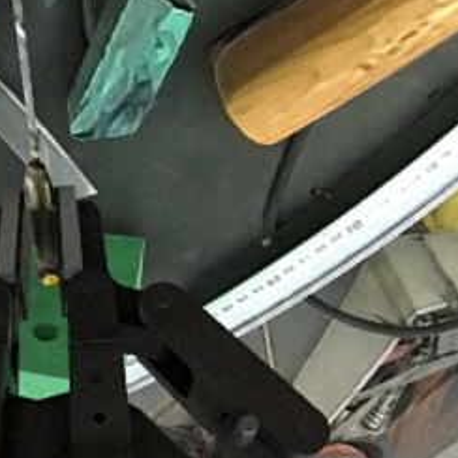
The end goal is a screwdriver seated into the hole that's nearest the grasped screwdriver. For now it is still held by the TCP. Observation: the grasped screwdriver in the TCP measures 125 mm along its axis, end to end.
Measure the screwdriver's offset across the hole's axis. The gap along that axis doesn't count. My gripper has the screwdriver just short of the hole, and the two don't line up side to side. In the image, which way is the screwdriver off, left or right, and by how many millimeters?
Right, 3 mm
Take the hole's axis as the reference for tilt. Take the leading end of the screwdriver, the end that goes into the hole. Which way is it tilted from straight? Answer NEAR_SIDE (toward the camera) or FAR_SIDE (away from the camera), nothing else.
NEAR_SIDE
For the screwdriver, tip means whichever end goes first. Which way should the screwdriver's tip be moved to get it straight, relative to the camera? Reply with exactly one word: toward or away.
away
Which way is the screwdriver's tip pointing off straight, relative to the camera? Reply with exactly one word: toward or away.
toward
